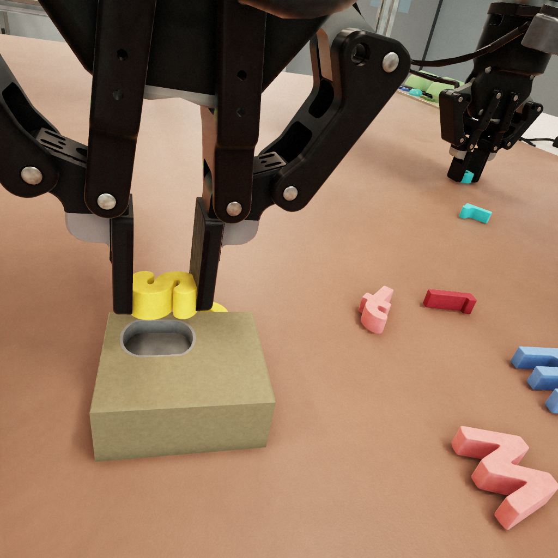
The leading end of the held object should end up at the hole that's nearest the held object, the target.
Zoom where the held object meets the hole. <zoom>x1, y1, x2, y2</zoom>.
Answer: <zoom>80, 240, 250, 410</zoom>
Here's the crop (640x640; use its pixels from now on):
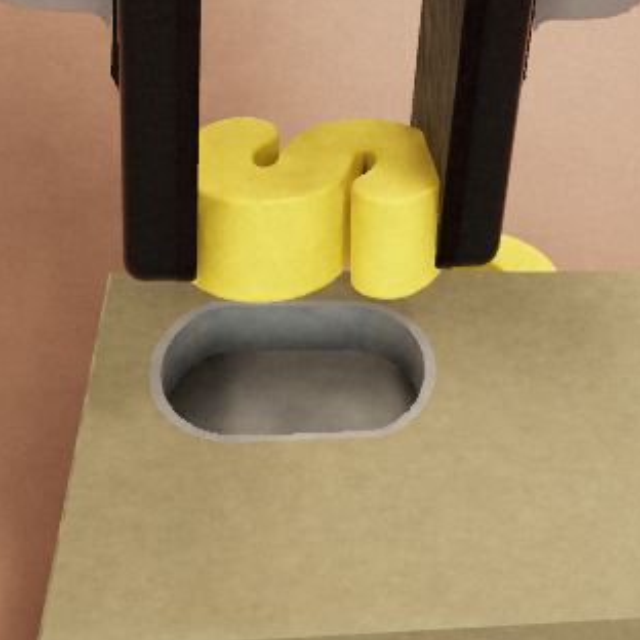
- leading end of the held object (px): [314, 254]
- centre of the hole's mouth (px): [295, 366]
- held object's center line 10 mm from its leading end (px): [314, 163]
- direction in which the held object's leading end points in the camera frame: [-0.11, 0.91, 0.40]
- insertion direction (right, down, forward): [-0.15, 0.84, 0.52]
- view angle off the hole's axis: 49.5°
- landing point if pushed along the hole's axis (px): [312, 378]
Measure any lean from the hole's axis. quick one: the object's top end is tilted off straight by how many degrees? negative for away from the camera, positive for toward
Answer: -8.5°
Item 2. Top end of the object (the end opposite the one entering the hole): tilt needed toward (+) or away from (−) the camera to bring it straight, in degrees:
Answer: 8.5°
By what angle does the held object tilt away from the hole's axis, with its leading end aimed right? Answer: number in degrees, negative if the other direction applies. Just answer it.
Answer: 0.6
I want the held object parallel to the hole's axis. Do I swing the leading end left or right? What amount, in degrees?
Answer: left, 0.6°
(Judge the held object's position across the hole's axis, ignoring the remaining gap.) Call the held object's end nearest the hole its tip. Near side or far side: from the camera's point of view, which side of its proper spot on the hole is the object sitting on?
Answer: Near side
